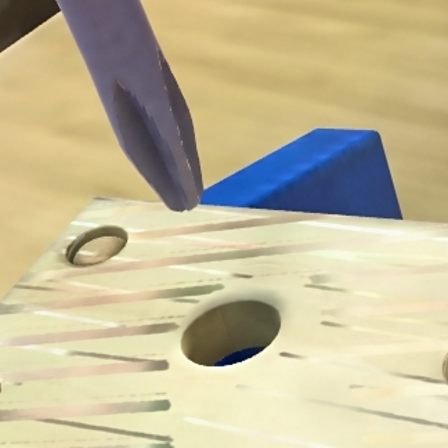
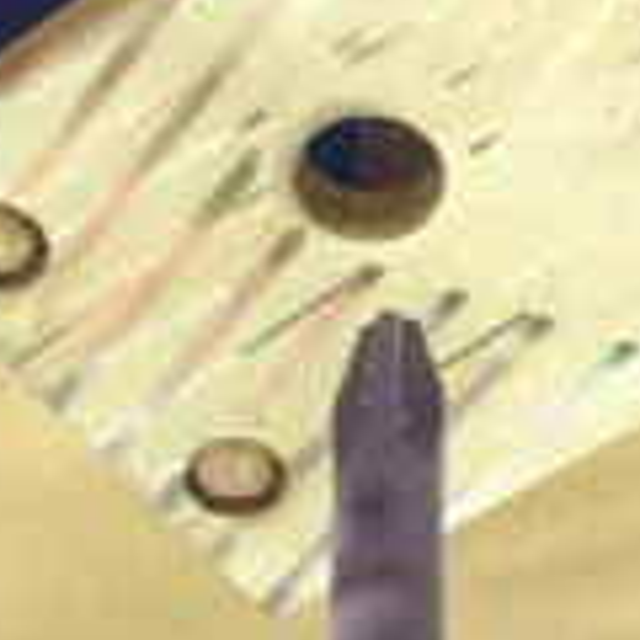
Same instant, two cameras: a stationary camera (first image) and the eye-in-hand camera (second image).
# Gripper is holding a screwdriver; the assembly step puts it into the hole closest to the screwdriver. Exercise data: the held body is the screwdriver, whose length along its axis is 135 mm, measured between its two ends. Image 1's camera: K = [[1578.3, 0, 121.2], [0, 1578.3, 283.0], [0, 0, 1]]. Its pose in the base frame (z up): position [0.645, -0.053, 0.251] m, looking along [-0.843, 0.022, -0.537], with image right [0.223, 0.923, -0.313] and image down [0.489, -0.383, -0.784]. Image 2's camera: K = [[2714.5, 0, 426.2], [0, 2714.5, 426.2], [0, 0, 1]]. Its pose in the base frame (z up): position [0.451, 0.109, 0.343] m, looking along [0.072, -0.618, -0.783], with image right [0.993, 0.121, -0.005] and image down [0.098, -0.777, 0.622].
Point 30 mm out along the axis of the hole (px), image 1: [168, 158]

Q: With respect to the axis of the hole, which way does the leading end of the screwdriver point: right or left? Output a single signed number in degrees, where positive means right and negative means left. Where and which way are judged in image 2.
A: 0
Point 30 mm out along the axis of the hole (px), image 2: [363, 365]
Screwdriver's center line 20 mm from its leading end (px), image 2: [388, 475]
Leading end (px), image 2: [391, 325]
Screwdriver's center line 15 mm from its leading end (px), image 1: [147, 112]
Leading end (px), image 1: [187, 203]
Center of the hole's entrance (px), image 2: [370, 180]

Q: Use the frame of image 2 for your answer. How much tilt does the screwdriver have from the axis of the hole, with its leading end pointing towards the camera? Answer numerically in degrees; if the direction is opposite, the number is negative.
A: 3

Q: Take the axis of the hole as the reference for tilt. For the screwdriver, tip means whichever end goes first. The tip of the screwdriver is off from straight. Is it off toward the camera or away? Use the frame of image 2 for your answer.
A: toward

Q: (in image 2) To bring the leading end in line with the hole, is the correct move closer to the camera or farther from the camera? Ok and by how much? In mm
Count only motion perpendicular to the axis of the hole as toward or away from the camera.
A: 0.0 mm

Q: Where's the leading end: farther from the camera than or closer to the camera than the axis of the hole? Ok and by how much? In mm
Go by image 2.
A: 0.0 mm

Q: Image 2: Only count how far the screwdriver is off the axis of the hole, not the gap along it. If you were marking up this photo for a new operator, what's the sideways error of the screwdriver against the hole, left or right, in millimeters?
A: Right, 2.4 mm
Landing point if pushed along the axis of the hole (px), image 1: [236, 340]
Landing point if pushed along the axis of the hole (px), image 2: [395, 181]
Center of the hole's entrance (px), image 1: [230, 331]
